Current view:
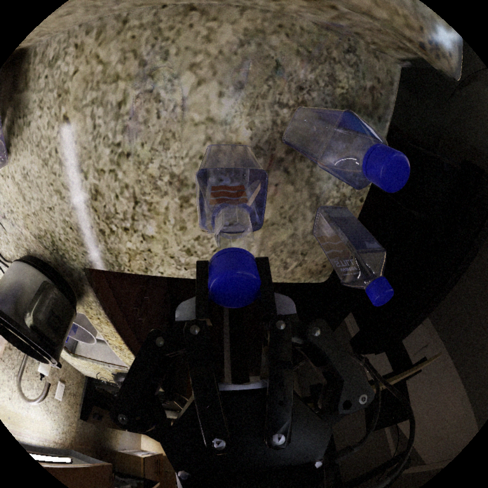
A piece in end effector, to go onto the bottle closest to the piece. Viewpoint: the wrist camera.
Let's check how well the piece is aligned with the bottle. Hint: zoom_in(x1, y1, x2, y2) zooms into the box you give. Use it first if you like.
zoom_in(180, 210, 300, 330)
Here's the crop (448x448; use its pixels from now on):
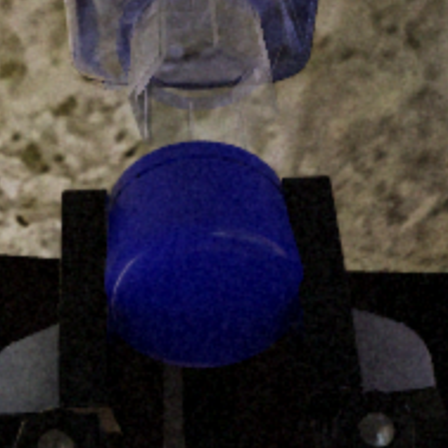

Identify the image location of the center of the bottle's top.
[204, 106]

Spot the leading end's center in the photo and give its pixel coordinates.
[197, 217]

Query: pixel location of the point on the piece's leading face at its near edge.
[190, 140]

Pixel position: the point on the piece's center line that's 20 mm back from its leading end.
[205, 299]

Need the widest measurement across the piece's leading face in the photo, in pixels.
182 px

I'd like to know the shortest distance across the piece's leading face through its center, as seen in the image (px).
142 px

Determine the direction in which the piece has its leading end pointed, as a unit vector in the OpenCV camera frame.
[-0.10, -0.53, 0.84]

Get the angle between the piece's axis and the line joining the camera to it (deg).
39°

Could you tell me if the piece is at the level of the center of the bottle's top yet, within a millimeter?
no

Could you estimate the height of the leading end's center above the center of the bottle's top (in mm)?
10.4 mm

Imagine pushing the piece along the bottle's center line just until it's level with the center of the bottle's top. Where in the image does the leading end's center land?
[194, 178]

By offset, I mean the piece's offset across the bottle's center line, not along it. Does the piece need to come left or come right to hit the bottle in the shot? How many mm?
Right, 2.8 mm

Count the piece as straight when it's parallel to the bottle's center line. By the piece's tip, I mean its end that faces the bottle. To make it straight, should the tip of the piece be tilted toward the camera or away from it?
The tip should be tilted 5° toward the camera.

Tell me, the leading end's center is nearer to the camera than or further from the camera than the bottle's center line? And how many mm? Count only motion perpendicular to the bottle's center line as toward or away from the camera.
further, 15.9 mm

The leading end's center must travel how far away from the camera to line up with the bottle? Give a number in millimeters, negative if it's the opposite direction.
-15.9
